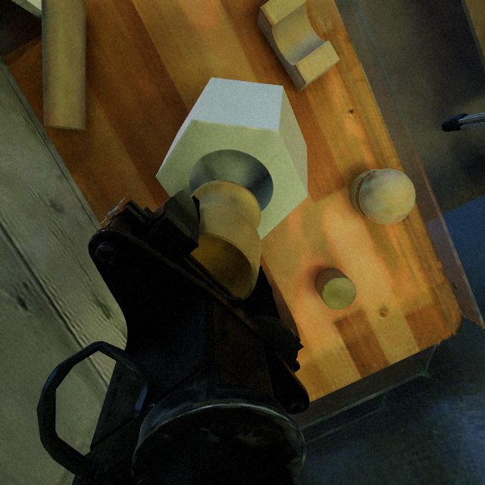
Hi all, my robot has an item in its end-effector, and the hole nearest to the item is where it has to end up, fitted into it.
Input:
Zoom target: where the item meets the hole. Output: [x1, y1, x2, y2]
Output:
[120, 100, 330, 310]
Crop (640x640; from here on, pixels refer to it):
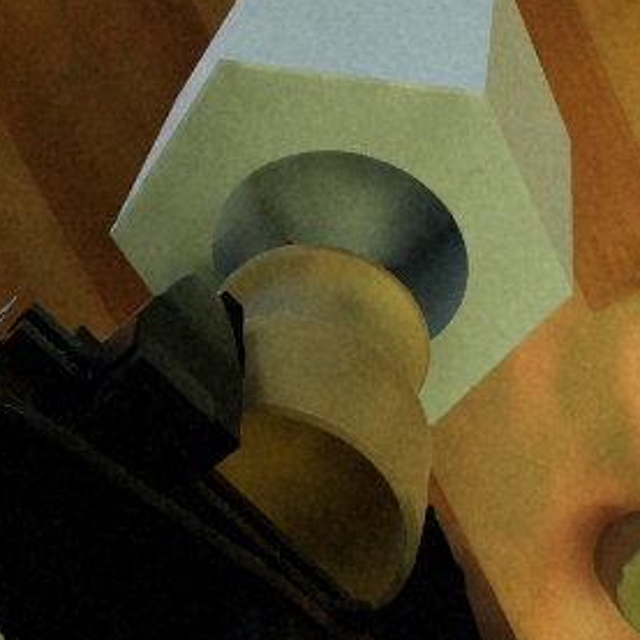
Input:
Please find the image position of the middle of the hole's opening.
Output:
(339, 265)
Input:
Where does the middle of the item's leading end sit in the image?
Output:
(318, 345)
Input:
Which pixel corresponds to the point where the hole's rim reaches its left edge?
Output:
(212, 234)
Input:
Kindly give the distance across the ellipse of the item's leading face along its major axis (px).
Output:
225 px
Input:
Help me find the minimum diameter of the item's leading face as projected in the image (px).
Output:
192 px
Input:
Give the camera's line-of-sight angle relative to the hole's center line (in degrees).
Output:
37°
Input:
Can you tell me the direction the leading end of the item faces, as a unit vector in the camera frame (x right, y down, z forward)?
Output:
[0.10, -0.56, 0.82]
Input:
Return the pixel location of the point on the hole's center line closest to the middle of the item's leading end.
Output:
(331, 299)
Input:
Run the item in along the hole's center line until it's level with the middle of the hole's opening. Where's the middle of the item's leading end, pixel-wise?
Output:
(326, 311)
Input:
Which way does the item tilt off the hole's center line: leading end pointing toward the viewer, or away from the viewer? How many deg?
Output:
Away, 10°
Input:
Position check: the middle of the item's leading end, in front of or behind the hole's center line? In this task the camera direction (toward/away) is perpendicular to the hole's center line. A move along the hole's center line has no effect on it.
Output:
Behind
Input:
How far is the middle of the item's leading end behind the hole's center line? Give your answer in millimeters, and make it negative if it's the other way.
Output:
+11.5
